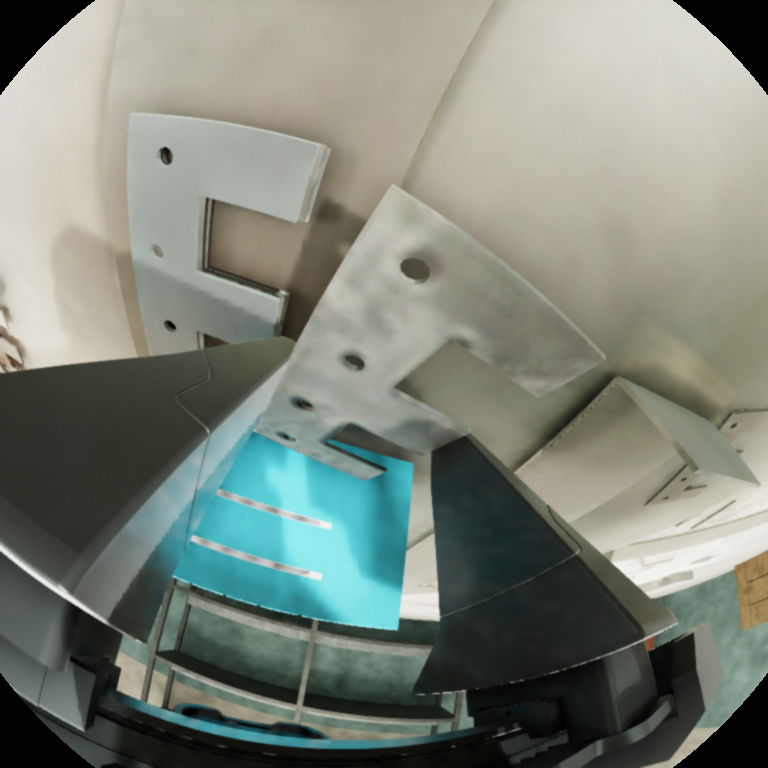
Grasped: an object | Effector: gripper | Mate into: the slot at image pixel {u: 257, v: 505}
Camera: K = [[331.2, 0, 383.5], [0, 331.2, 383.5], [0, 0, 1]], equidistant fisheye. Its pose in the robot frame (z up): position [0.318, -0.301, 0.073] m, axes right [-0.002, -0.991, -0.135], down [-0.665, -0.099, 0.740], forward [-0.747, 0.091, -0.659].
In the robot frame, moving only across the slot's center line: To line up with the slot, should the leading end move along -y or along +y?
+y

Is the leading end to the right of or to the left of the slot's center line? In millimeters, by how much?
14 mm right

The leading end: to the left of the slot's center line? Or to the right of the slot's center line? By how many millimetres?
14 mm right

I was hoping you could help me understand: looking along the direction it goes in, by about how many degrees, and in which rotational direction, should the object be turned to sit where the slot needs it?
3.4° counterclockwise

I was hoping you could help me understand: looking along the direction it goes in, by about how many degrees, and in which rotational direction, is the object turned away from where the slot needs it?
3.4° clockwise

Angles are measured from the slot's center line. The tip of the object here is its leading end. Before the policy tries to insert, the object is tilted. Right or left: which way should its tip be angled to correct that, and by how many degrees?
Right, 9.7 degrees

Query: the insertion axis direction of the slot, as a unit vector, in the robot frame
[-0.93, 0.36, 0.00]

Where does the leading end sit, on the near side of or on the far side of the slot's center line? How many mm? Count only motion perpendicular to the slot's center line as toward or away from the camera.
23 mm to the far side

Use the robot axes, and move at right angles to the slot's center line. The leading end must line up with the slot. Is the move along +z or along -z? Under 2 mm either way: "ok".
+z

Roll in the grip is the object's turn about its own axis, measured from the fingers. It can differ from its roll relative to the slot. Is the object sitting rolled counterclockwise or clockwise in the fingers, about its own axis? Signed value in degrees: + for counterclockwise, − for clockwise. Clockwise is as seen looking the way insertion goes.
-1.2

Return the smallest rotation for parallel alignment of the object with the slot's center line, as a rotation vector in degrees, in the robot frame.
[2, 6, 10]

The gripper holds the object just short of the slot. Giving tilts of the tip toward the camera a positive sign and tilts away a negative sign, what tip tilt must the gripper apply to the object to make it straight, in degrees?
+7.1°

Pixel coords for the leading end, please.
[310, 456]

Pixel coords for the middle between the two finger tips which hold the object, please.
[377, 396]

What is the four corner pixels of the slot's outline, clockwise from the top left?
[198, 481], [320, 520], [319, 526], [196, 486]

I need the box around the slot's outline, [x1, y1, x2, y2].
[196, 481, 320, 526]

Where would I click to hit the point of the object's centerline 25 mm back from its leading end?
[334, 437]

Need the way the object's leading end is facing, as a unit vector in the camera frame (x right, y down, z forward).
[-0.49, 0.43, 0.76]

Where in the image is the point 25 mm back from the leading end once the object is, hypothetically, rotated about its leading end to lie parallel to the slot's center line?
[324, 425]

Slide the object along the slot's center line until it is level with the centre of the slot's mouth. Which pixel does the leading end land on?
[307, 465]

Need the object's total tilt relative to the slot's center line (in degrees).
11.9
